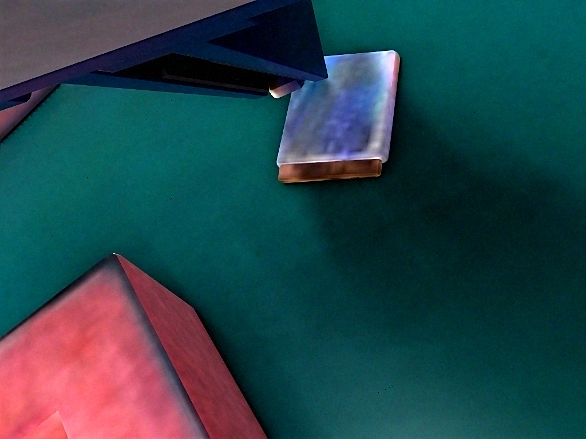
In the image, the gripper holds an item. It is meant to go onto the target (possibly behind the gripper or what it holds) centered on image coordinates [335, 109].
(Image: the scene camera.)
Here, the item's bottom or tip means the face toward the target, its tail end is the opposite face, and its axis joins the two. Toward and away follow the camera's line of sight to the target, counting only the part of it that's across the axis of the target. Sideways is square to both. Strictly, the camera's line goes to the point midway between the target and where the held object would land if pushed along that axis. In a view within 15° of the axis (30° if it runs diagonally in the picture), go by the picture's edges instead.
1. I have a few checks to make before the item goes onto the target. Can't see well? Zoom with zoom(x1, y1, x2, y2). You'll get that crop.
zoom(140, 0, 420, 280)
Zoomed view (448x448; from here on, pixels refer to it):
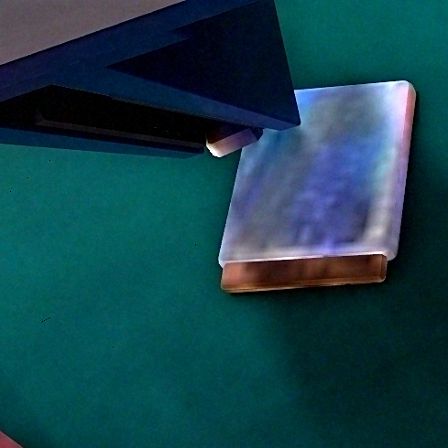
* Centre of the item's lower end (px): (233, 117)
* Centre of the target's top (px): (312, 175)
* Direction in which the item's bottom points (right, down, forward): [0.43, 0.47, 0.77]
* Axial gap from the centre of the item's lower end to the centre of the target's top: 13 mm
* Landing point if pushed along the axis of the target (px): (266, 166)
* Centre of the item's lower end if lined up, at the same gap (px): (282, 126)
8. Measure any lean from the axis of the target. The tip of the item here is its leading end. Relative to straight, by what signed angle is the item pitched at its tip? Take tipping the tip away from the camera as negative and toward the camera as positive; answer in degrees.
+2.7°
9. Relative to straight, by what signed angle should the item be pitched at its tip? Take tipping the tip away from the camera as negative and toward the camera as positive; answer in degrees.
-2.7°
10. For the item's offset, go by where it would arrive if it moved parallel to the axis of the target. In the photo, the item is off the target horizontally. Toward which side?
The left side
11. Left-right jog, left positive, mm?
-6 mm
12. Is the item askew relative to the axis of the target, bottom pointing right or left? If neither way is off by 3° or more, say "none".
none
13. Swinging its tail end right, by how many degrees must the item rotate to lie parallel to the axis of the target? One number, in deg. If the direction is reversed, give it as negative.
1.4
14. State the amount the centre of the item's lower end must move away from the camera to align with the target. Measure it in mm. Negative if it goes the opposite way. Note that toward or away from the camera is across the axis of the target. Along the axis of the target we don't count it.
-7
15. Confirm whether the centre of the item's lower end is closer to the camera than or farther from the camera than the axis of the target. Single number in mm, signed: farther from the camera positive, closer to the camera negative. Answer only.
7
